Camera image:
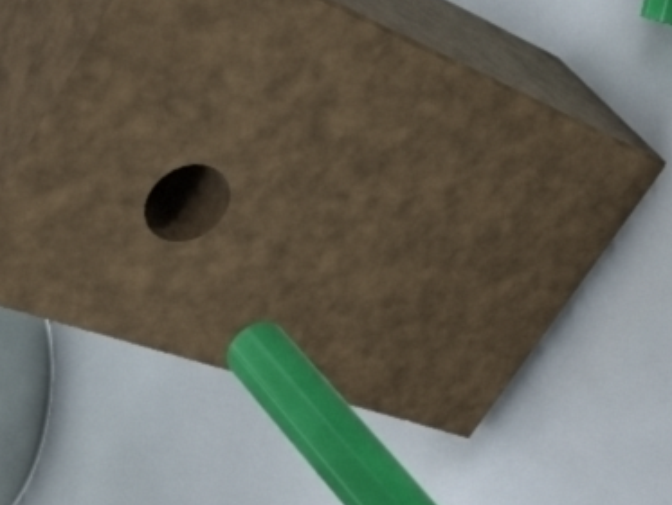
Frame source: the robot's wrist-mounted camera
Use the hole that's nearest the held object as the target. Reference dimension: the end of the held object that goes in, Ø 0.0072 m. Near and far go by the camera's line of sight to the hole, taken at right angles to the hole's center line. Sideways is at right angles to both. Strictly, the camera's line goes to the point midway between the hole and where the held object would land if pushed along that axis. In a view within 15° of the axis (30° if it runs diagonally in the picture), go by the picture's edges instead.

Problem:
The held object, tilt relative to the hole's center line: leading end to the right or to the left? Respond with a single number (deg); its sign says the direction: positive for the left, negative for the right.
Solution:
5.0
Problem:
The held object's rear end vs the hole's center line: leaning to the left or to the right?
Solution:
right
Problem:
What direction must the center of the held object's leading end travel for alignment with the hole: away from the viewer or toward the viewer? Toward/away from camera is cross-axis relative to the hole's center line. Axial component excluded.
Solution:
away
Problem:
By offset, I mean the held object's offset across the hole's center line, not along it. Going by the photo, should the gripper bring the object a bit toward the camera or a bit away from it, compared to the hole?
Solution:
A bit away from the camera, 3.9 mm.
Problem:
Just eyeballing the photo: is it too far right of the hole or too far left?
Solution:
It's too far left.
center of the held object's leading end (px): [256, 349]
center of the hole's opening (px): [187, 203]
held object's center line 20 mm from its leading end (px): [346, 454]
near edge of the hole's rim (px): [167, 173]
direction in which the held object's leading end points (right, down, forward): [-0.55, -0.56, 0.62]
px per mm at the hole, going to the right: 8.1
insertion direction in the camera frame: [-0.47, -0.60, 0.65]
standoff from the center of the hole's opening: 32.0 mm
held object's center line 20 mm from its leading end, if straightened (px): [331, 461]
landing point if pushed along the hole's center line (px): [153, 196]
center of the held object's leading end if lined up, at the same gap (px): [292, 355]
